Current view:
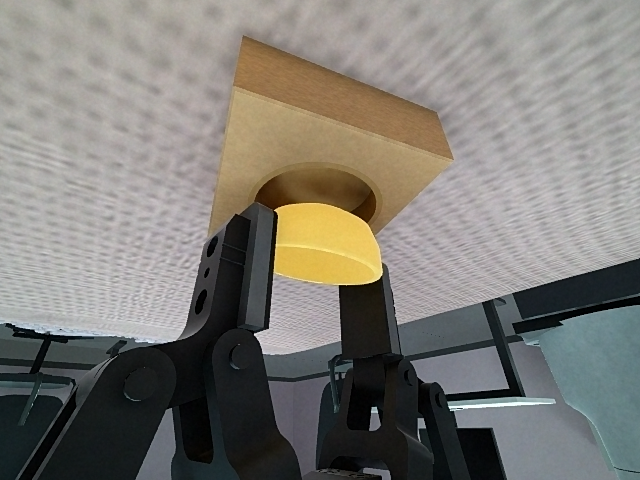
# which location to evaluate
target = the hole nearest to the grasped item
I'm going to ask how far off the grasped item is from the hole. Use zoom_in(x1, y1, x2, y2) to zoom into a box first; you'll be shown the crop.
zoom_in(210, 100, 480, 370)
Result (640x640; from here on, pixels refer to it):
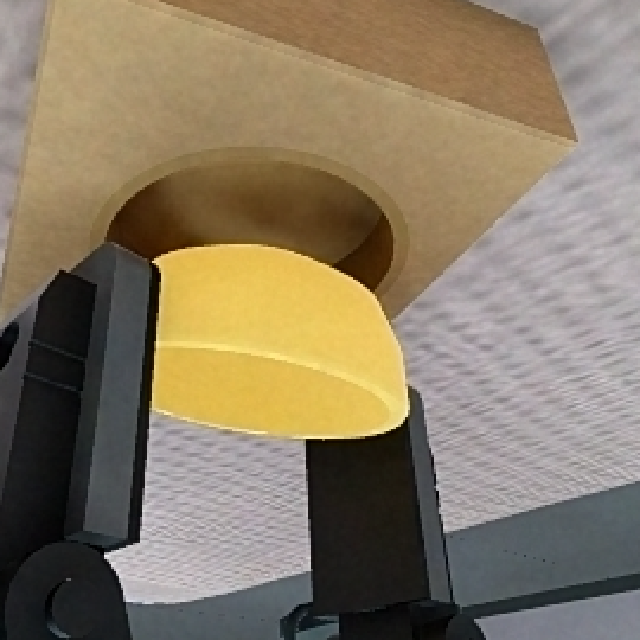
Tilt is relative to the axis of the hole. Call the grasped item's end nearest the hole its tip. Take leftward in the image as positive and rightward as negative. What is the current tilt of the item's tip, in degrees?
-11°
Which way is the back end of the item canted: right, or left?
It's canted left.
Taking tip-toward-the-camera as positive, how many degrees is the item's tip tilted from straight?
11 degrees
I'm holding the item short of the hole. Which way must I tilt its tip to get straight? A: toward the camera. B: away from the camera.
B
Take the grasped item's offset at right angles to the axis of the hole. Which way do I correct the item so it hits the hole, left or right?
left
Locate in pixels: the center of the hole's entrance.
(249, 262)
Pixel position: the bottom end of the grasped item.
(263, 282)
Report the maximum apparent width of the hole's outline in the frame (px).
290 px
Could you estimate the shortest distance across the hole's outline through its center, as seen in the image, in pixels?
177 px
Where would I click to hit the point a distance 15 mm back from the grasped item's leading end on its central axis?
(249, 369)
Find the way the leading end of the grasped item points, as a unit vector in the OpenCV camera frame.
[0.15, -0.93, 0.35]
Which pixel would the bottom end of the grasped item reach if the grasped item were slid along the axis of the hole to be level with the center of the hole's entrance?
(262, 261)
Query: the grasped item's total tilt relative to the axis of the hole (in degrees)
15°
